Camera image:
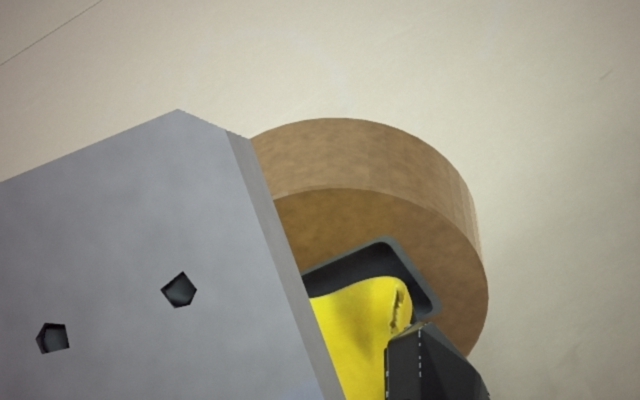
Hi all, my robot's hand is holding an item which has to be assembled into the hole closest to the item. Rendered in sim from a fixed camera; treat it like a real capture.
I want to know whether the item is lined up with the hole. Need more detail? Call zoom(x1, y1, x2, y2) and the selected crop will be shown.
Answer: zoom(180, 70, 510, 400)
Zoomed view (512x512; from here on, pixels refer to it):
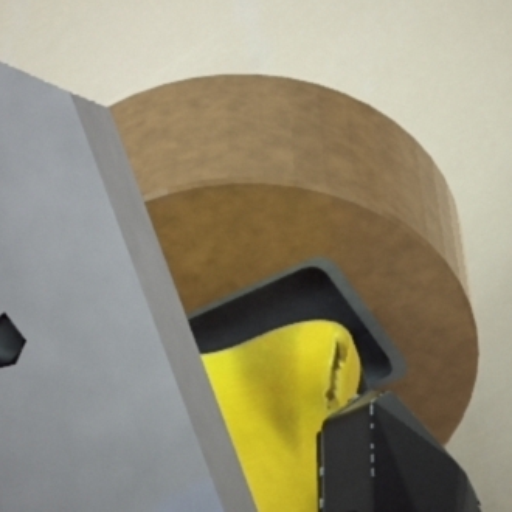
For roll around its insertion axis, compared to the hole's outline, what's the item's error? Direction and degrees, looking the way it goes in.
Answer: Clockwise 12.1°
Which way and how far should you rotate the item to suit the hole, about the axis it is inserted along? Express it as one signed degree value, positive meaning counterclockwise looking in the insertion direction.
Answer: +12.1°
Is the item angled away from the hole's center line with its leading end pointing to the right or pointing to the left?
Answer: left
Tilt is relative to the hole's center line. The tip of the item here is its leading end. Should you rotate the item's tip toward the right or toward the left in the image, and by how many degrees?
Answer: Toward the right, 1.6°
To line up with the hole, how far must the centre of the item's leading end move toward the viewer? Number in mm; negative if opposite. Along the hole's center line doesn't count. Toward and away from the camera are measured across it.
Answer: -0.1
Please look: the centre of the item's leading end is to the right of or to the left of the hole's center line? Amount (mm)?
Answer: 0.0 mm
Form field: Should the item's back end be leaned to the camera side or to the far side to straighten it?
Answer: The back end should be leaned 3.2° to the far side.
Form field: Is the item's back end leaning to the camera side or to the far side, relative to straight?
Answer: The back end leans 3.2° to the camera side.
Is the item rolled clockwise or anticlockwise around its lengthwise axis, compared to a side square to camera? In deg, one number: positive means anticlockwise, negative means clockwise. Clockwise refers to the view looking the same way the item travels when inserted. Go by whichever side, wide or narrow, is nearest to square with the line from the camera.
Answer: 12.0
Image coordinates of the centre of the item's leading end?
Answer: [243, 396]
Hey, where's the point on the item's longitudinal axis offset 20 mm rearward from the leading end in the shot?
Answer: [252, 484]
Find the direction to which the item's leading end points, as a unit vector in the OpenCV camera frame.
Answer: [-0.06, -0.56, 0.82]
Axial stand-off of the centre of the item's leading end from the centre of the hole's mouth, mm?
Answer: 6.1 mm
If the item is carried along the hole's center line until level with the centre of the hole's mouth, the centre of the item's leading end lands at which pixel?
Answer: [241, 368]
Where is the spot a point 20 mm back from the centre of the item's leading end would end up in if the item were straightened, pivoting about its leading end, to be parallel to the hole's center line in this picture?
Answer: [248, 490]
